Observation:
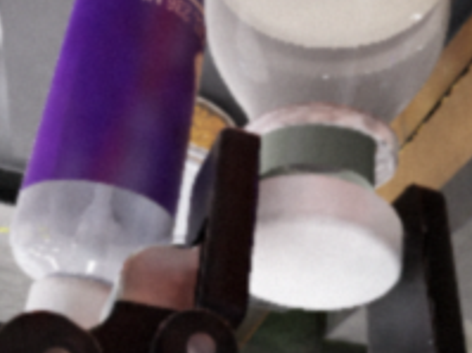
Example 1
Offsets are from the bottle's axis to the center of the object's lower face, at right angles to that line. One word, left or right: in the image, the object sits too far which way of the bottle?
left
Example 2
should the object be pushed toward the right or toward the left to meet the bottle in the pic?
toward the right
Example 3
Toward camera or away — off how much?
9.8 mm toward the camera.
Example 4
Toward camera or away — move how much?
9.8 mm away from the camera.
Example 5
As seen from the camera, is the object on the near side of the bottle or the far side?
near
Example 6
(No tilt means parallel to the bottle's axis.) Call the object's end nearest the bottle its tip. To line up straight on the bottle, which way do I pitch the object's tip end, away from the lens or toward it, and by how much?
Toward the lens, 8°
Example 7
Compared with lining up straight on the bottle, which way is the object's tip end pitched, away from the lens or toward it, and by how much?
Away from the lens, 8°
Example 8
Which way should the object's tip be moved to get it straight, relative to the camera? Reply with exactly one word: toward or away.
toward
